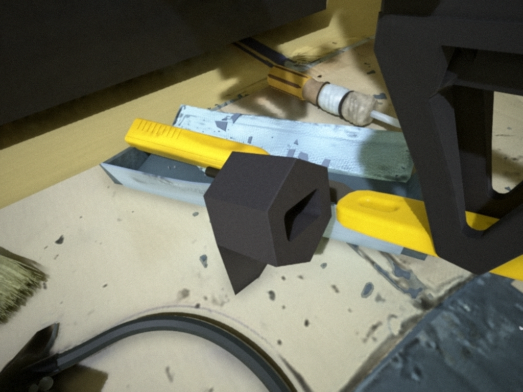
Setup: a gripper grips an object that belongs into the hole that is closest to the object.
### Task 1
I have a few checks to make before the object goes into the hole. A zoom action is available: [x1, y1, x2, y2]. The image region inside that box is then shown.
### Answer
[240, 80, 500, 340]
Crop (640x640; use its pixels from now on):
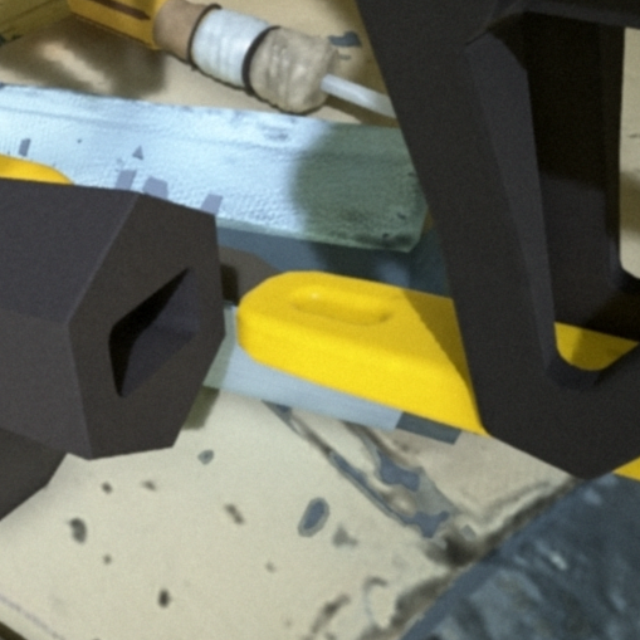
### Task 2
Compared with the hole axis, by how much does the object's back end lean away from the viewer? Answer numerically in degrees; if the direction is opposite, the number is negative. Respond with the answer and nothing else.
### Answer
-5.3
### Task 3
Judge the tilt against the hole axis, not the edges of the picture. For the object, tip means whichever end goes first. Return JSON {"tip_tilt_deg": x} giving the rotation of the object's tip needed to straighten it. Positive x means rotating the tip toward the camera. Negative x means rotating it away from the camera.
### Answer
{"tip_tilt_deg": 5.3}
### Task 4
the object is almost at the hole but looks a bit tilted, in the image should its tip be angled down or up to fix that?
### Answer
its tip should be angled down.
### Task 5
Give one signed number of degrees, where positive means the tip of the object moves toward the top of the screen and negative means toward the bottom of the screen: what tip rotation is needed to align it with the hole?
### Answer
-3.6
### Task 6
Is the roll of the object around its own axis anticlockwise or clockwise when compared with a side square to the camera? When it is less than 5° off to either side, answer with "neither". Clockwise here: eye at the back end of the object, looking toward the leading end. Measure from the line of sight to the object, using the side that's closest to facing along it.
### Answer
anticlockwise
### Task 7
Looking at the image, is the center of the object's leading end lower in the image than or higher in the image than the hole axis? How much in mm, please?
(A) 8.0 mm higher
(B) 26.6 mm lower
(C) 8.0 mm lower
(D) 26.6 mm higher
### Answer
A
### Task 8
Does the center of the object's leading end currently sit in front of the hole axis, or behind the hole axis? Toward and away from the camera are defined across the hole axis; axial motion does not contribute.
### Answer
behind
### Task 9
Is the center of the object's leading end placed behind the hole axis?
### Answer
yes
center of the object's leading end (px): (253, 306)
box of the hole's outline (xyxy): [105, 261, 202, 405]
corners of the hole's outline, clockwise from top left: (105, 330), (194, 261), (202, 330), (117, 405)
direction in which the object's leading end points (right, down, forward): [-0.68, -0.21, 0.71]
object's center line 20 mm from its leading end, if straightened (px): (358, 327)
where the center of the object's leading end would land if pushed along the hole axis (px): (210, 298)
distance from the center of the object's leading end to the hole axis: 18.4 mm
